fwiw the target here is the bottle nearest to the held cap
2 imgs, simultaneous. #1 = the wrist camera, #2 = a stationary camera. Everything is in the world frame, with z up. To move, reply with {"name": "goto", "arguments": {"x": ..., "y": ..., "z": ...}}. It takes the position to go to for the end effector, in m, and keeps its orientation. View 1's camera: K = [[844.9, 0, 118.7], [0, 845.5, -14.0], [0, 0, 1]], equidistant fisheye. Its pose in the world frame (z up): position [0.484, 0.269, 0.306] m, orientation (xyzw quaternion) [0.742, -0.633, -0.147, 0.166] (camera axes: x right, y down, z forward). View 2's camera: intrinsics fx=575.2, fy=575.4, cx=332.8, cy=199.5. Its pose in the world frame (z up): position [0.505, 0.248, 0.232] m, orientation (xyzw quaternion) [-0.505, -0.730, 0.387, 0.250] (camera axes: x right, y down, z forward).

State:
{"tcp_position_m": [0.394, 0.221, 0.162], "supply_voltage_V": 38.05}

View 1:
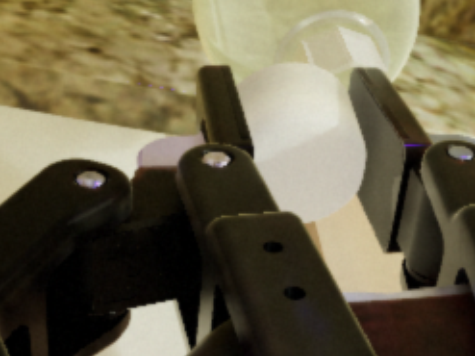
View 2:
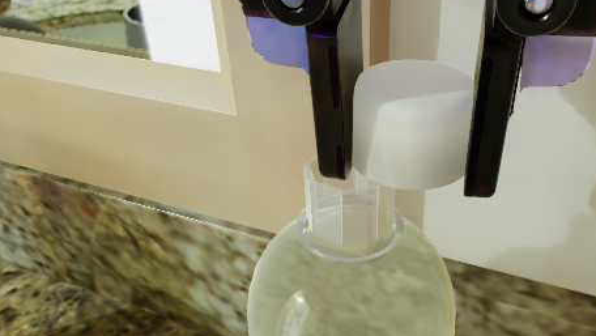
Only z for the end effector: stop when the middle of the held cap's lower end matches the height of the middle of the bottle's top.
{"name": "goto", "arguments": {"x": 0.394, "y": 0.221, "z": 0.158}}
